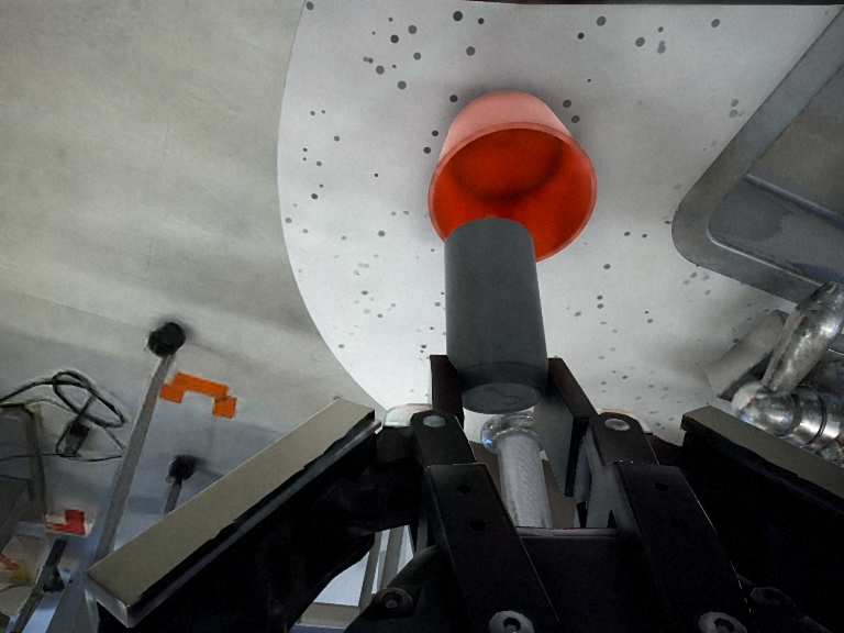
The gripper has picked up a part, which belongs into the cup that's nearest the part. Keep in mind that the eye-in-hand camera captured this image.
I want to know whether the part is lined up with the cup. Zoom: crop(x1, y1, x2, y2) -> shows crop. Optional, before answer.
crop(250, 50, 660, 460)
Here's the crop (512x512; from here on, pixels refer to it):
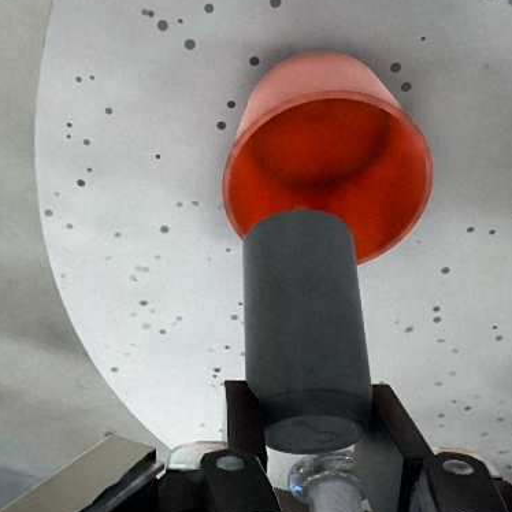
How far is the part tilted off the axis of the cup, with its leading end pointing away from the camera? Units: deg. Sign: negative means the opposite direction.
-16
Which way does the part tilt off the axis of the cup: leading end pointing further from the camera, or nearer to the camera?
Nearer
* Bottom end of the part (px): x=296, y=239
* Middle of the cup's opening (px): x=326, y=191
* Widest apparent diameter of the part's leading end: 108 px
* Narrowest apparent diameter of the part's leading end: 66 px
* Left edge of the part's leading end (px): x=243, y=246
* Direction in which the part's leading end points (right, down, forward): [0.00, -0.86, 0.51]
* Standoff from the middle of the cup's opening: 22.4 mm
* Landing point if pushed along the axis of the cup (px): x=292, y=191
